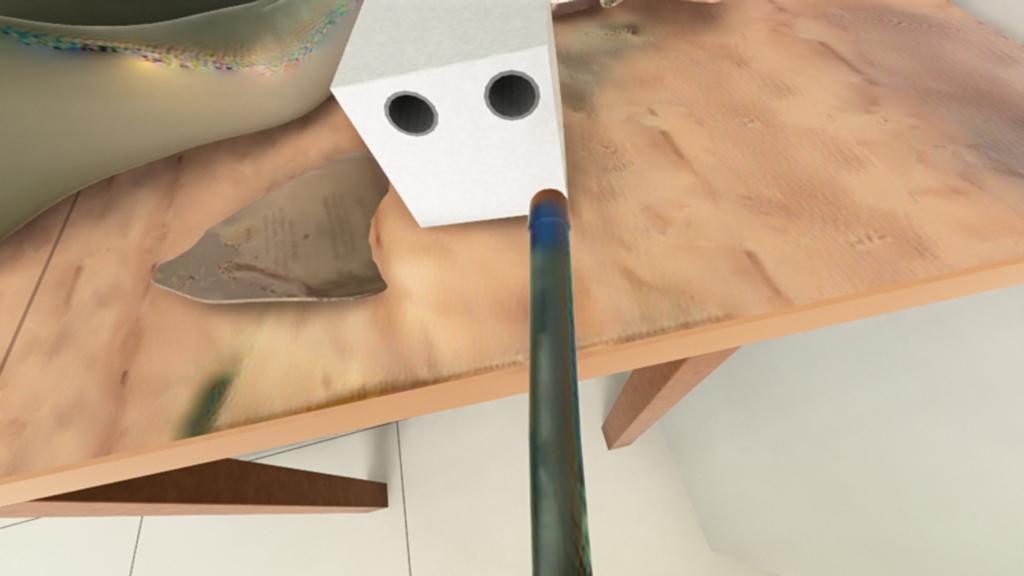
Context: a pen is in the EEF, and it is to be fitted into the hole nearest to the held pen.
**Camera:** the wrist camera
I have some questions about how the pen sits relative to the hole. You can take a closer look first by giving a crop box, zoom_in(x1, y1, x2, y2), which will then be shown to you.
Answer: zoom_in(440, 30, 800, 390)
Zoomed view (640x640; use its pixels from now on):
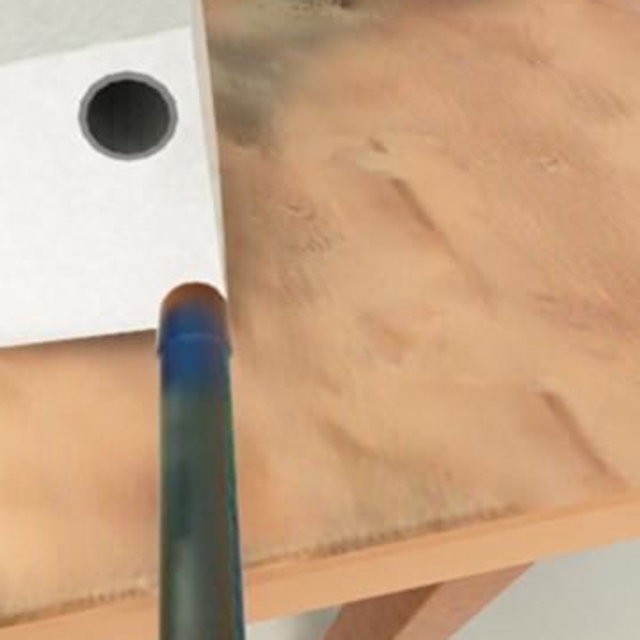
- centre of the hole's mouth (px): (128, 118)
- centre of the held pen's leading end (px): (193, 298)
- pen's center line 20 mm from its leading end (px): (197, 440)
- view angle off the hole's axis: 35°
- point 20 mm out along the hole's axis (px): (125, 219)
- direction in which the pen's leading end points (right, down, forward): [0.02, -0.87, 0.49]
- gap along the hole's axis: 31.4 mm
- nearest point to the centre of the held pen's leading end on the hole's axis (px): (123, 286)
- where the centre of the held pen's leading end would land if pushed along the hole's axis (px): (187, 130)
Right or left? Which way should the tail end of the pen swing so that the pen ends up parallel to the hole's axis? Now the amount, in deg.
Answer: 0°
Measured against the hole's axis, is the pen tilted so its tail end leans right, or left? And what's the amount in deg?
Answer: 0°
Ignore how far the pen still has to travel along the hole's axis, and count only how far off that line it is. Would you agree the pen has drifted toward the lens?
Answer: No
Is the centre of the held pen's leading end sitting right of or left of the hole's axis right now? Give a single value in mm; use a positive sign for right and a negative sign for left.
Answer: +8.4
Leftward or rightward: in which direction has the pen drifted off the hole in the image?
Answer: Rightward
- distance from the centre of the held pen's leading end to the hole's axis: 8.7 mm
